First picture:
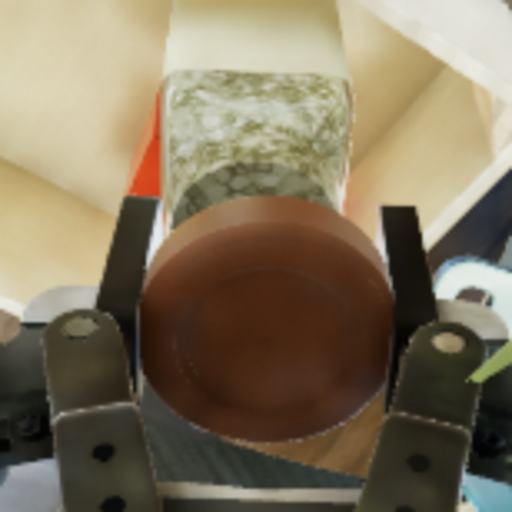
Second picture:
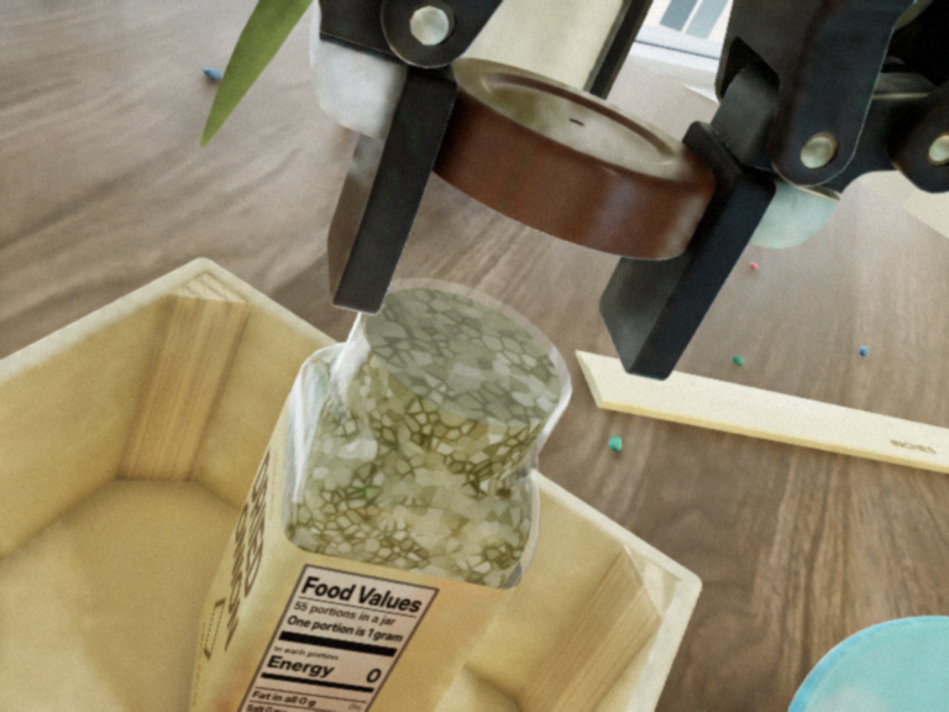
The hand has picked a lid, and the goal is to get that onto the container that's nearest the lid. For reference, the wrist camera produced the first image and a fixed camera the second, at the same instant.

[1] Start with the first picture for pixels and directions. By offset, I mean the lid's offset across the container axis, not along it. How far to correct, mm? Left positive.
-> 2.3 mm
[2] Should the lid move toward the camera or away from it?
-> away
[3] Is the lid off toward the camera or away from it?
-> toward
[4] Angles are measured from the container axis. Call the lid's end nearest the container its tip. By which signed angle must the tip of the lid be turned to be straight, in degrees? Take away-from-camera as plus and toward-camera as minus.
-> -8°
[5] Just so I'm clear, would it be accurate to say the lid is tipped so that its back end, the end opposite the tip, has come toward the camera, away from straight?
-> Yes
